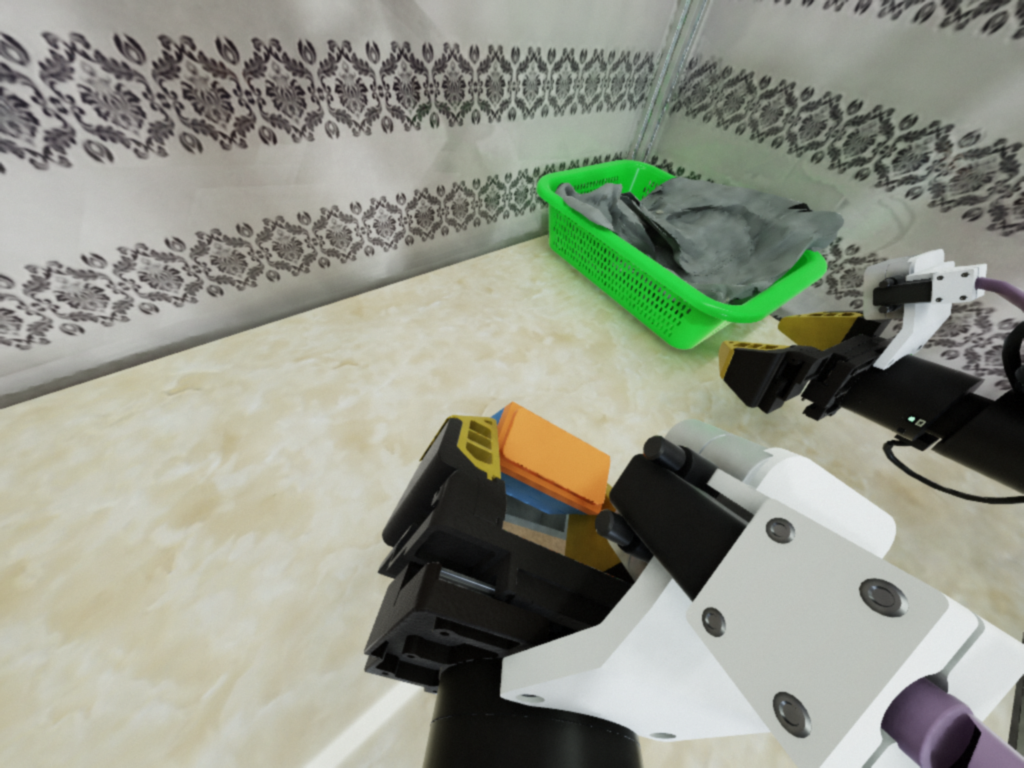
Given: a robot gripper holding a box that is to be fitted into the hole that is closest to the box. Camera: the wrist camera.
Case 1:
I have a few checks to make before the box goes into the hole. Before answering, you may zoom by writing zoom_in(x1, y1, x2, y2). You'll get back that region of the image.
zoom_in(380, 340, 610, 570)
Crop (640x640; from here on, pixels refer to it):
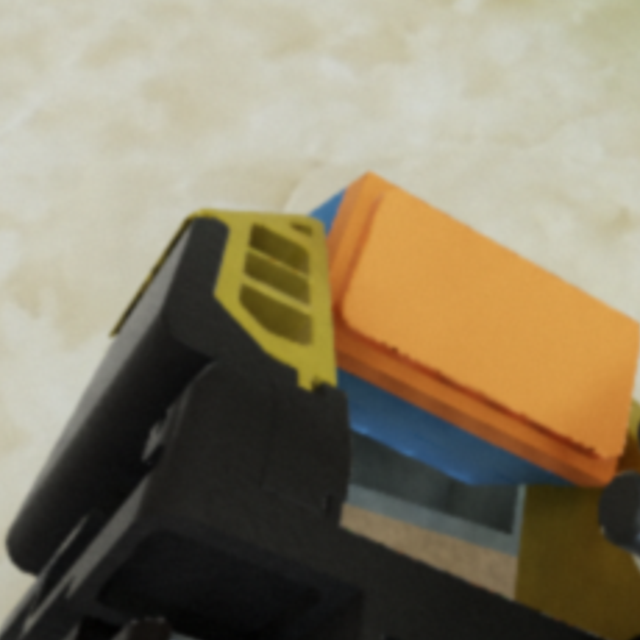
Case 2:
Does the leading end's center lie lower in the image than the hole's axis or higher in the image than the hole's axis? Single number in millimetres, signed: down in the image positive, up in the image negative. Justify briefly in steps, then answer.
Leading end at (373, 359), hole at (401, 409)
Gap along the axis ≈ 1.4 mm
Pushed straight in, it lands at (371, 359)
Its miss has a component of 54.6 px up in the image
Scale that way ≈ 4.6 px/mm
Offset = 54.6 / 4.6 = 11.9 mm
Final answer: -11.9
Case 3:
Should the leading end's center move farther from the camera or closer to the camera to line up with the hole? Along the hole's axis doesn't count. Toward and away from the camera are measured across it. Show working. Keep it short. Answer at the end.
Leading end at (373, 359), hole at (401, 409)
Gap along the axis ≈ 1.4 mm
Pushed straight in, it lands at (371, 359)
Its miss has a component of 21.4 px closer to the camera
Scale that way ≈ 3.89 px/mm
Offset = 21.4 / 3.89 = 5.5 mm
Final answer: farther
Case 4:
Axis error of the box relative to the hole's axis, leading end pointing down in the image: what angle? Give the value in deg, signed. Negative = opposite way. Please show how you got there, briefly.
Leading end at (373, 359)
50 mm back along its center line: (497, 325)
If it were straight, that would be at (499, 328)
The difference has a component of 3.0 px up in the image
At about 5.85 px/mm, that's 3.0 / 5.85 = 0.5 mm
Its rear end leans asin(0.5 / 50) = 1° that way, so its leading end points down in the image
Final answer: 1
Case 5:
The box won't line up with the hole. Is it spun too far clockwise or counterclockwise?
It's spun 6° too far clockwise.
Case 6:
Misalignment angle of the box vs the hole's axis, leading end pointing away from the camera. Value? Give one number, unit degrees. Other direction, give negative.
0
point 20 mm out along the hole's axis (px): (447, 404)
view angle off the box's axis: 27°
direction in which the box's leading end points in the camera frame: [-0.43, 0.36, 0.83]
